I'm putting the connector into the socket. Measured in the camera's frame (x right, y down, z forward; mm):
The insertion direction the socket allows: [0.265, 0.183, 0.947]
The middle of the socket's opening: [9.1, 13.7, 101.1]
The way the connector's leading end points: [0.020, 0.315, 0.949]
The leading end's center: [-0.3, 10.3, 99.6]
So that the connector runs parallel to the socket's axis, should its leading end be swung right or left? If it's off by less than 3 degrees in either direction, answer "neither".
right
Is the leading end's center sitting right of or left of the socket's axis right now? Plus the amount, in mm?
8.5 mm left
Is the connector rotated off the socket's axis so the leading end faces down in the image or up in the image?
down
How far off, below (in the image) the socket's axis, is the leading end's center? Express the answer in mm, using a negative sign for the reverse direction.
-3.1
